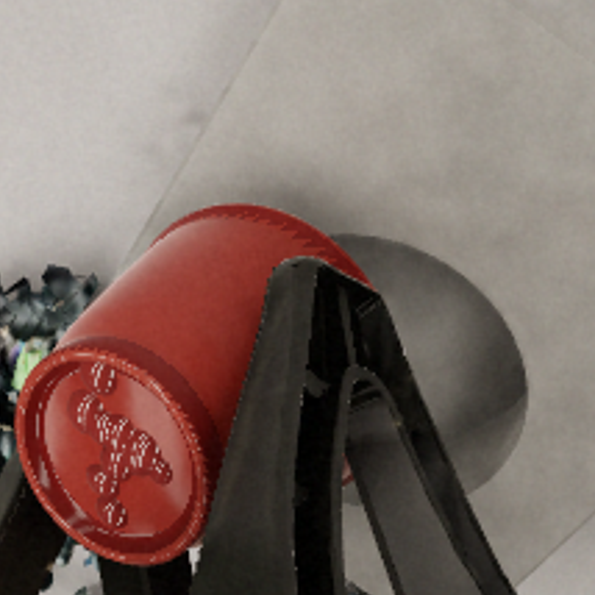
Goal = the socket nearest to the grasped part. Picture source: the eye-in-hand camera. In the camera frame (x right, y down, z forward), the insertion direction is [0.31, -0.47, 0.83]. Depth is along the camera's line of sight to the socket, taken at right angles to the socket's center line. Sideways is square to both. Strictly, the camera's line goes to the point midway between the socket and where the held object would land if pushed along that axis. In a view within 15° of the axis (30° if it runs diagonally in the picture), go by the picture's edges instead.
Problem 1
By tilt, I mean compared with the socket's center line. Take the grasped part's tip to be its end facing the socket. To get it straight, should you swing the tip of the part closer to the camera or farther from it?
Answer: closer
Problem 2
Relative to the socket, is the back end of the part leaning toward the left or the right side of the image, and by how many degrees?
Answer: Toward the left side, 12 degrees
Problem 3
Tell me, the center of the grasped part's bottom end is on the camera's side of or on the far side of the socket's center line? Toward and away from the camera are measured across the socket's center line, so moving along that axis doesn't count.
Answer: camera's side
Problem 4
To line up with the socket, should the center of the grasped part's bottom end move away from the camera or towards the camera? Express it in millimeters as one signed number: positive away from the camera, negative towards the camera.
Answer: 2.9
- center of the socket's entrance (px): (367, 380)
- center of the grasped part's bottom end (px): (260, 353)
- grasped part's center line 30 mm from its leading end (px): (116, 453)
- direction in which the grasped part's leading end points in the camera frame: [0.47, -0.32, 0.82]
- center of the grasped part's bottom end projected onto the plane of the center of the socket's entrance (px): (289, 312)
